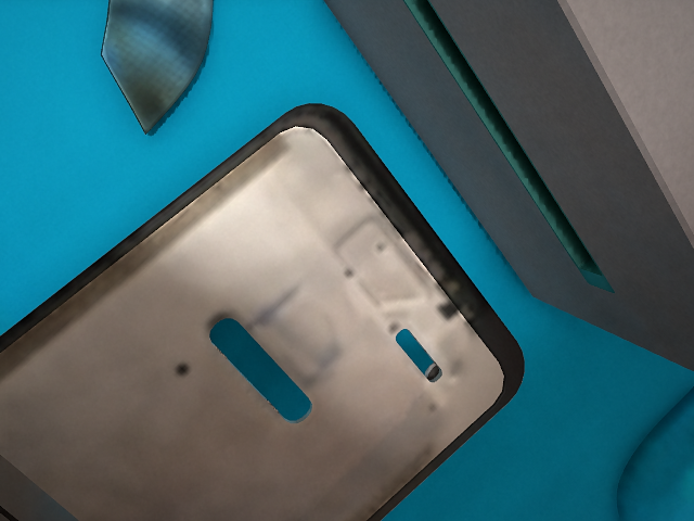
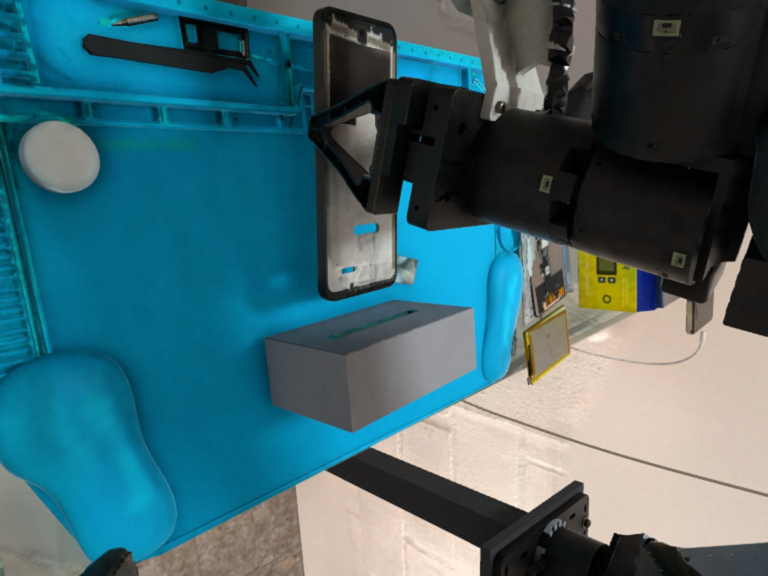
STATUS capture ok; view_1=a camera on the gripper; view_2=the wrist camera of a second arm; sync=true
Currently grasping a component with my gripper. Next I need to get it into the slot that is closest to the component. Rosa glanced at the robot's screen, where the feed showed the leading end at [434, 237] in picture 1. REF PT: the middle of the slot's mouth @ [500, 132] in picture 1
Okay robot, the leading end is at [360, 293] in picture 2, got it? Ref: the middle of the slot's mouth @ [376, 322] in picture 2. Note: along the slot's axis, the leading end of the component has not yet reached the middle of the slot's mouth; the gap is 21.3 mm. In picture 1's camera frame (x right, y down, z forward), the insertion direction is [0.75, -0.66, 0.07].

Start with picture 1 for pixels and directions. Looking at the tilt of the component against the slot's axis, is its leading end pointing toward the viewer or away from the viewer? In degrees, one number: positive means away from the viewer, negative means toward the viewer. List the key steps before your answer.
Leading end at [434, 237]
50 mm back along its center line: [238, 411]
If it were straight, that would be at [241, 410]
The difference has a component of 4.1 px toward the viewer
At about 1.26 px/mm, that's 4.1 / 1.26 = 3.3 mm
Its tail end leans asin(3.3 / 50) = 4° that way, so its leading end points away from the viewer
Answer: 4
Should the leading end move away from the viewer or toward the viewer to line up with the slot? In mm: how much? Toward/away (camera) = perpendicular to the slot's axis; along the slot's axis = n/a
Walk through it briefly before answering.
Picture 1: leading end at [434, 237], slot at [500, 132]
Picture 2: leading end at [360, 293], slot at [376, 322]
Let g be the gap along the axis, d the offset away from picture 1's camera, and s the offset downward in picture 1
s ≈ 6.6 mm
In picture 1 it looks 22.2 mm out along the axis: 0.92 g + 0.39 d - 0.01 s = 22.2
In picture 2 it looks -8.9 mm across the axis (right is positive): -0.93 d - 0.37 s = -8.9
Solving: g = 21.3 mm, d = 6.9 mm
Answer: 6.9 mm toward
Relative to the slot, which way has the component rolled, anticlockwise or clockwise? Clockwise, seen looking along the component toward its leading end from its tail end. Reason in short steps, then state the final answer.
Across its leading end, its midline runs from [334, 104] to [521, 354]
Matched to the slot, that would run from [339, 101] to [513, 349]
So it's rolled about 5° anticlockwise
Answer: anticlockwise
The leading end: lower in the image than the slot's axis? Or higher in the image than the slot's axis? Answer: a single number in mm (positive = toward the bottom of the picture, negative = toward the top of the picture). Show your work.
Leading end at [434, 237], slot at [500, 132]
Gap along the axis ≈ 21.3 mm
Pushed straight in, it lands at [512, 167]
Its miss has a component of 34.3 px toward the bottom of the picture
Scale that way ≈ 5.16 px/mm
Offset = 34.3 / 5.16 = 6.6 mm
Answer: 6.6
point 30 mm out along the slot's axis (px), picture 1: [382, 237]
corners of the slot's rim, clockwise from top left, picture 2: [331, 335], [407, 310], [416, 311], [340, 336]
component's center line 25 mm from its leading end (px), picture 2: [359, 255]
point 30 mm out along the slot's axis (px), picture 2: [373, 278]
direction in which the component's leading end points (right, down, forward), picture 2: [0.01, 0.98, 0.19]
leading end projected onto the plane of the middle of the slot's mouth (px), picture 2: [363, 325]
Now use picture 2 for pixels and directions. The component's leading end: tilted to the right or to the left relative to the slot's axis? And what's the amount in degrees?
4° left
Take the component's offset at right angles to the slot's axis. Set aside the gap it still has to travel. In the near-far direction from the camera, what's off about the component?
It's too near the camera.
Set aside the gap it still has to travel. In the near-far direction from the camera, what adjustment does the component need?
Move it farther from the camera.
